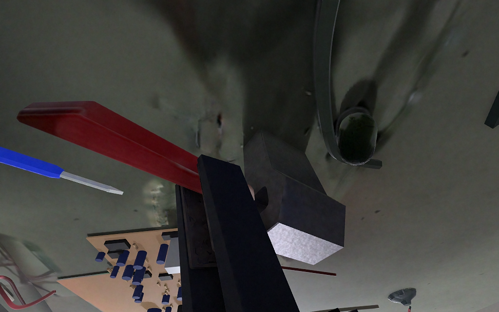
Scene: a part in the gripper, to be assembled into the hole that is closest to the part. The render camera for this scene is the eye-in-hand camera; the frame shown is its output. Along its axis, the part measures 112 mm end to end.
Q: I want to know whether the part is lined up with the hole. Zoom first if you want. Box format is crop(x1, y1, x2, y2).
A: crop(170, 130, 290, 250)
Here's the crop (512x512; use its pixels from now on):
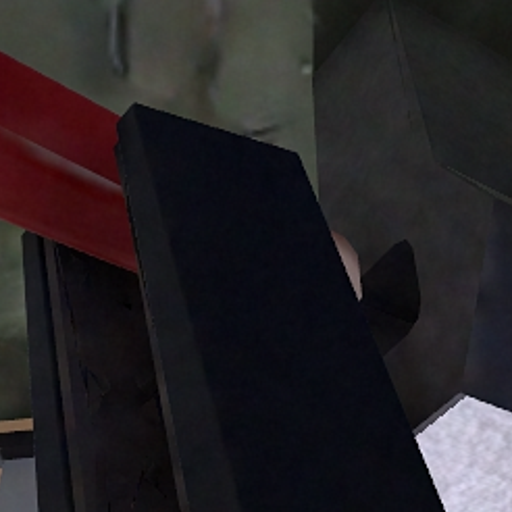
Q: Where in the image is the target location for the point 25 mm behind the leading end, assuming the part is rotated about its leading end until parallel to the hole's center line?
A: (192,228)
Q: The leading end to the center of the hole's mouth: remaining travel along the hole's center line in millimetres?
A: 0 mm
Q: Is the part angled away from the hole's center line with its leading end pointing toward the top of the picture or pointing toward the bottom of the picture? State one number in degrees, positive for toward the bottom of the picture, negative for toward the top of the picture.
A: +1
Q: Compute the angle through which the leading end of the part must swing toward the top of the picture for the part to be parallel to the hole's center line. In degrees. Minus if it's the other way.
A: +1
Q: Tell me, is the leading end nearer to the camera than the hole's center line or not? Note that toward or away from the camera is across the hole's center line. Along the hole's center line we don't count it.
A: No
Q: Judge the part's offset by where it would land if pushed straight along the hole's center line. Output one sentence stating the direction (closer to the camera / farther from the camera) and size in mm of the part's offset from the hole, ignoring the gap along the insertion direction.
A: The part is 9 mm farther from the camera.
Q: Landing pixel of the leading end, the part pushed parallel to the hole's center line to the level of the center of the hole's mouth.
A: (350,292)
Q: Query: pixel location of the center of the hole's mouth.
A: (380,306)
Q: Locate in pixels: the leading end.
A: (348,292)
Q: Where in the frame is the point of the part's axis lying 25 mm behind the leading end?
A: (195,224)
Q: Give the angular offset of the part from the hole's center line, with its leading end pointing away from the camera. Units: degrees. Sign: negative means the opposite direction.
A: 0
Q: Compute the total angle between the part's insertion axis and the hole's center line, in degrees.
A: 1
